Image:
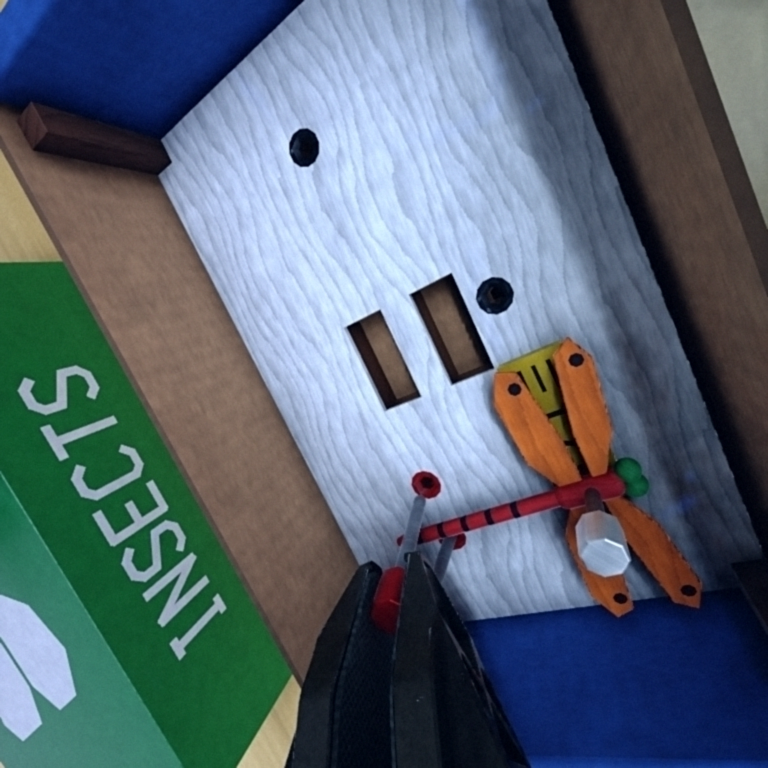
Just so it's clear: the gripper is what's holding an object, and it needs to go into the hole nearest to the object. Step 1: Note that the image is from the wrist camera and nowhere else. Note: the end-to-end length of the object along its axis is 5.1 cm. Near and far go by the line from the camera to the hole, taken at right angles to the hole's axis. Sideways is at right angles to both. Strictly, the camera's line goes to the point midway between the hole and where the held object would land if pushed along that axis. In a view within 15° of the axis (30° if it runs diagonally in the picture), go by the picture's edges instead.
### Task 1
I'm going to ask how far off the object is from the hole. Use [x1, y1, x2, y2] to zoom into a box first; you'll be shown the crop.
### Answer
[370, 480, 470, 580]
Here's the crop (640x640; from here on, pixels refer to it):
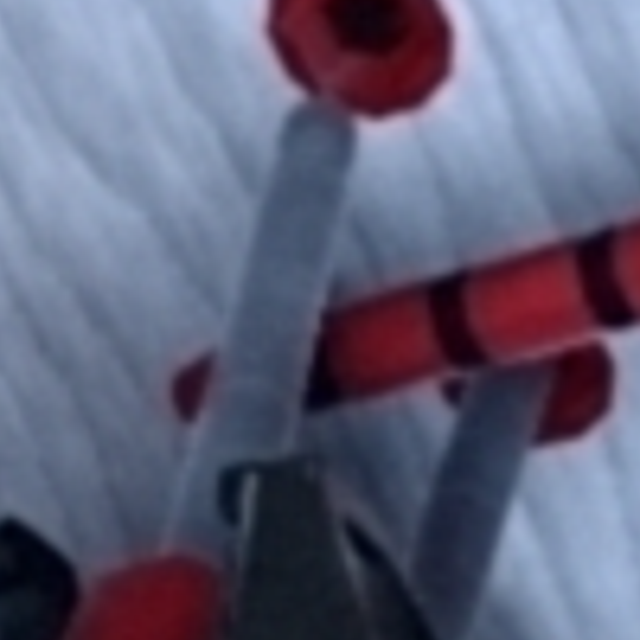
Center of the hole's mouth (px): (359, 31)
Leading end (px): (326, 106)
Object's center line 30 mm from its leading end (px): (232, 482)
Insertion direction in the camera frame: [0.34, -0.28, 0.90]
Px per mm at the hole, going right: 19.8
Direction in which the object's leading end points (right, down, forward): [0.21, -0.26, 0.94]
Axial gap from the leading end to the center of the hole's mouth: 3.3 mm
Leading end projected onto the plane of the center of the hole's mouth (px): (343, 73)
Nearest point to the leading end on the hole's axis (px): (343, 63)

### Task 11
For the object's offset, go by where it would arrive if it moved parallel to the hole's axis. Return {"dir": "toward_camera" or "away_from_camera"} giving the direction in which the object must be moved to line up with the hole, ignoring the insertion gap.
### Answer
{"dir": "toward_camera"}

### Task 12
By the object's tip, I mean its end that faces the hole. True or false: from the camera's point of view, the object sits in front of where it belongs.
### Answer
False

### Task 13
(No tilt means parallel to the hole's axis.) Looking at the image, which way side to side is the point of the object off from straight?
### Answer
Left

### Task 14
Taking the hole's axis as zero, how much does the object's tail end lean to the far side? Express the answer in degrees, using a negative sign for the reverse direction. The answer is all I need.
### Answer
-5

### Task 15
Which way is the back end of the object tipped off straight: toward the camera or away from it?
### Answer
The back end is tipped toward the camera.
